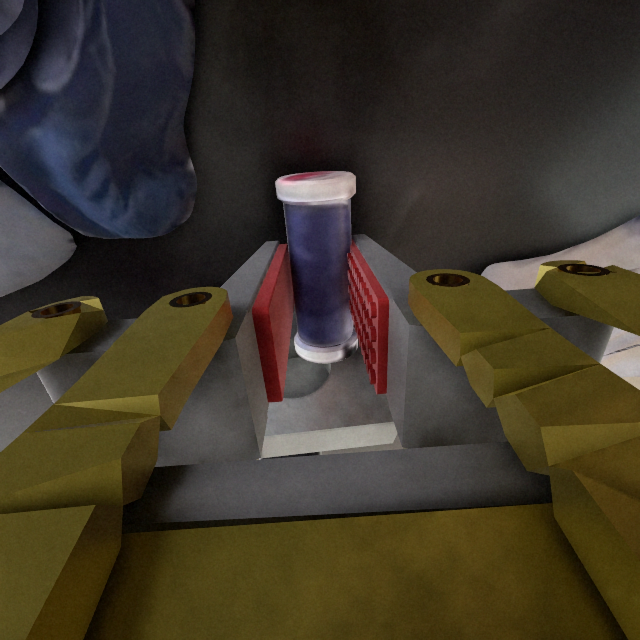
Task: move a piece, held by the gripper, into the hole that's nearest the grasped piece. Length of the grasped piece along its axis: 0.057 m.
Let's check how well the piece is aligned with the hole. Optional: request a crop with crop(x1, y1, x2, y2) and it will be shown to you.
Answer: crop(140, 80, 530, 470)
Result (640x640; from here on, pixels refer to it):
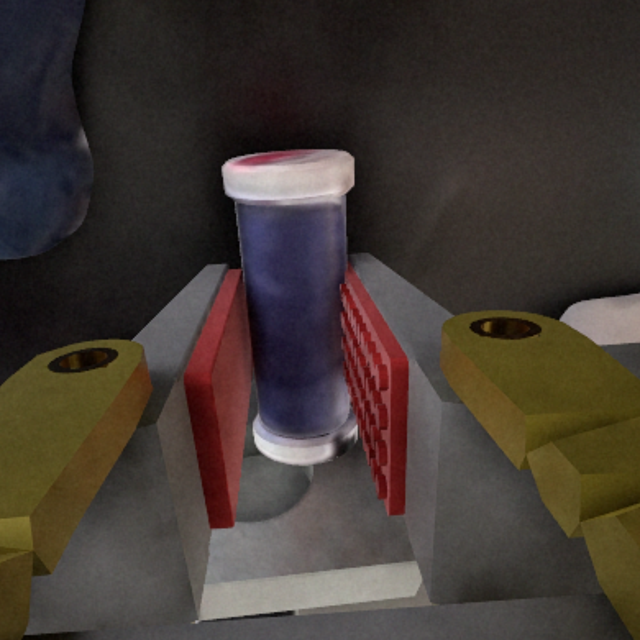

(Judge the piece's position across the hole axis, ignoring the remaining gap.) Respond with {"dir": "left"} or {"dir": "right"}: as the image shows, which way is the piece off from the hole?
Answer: {"dir": "right"}

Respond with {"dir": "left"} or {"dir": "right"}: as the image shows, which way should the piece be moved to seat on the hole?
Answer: {"dir": "left"}

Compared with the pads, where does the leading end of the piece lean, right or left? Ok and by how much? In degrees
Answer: 0 deg

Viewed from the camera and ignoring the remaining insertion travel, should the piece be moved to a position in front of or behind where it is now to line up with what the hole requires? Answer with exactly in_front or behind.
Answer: in_front

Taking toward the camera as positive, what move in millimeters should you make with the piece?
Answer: 3.7 mm

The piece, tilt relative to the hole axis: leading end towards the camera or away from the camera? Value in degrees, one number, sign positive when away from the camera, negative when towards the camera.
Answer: -21

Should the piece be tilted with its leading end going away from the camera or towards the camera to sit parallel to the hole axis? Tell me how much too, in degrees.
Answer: Away, 21 deg
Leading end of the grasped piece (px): (306, 437)
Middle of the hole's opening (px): (252, 470)
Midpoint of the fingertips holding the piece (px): (292, 317)
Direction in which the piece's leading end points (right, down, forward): [0.06, 0.85, 0.53]
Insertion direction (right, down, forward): [0.04, 0.60, 0.80]
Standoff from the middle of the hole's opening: 4.4 mm
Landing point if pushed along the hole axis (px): (306, 448)
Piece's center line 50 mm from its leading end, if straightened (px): (297, 256)
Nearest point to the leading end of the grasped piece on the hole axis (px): (250, 460)
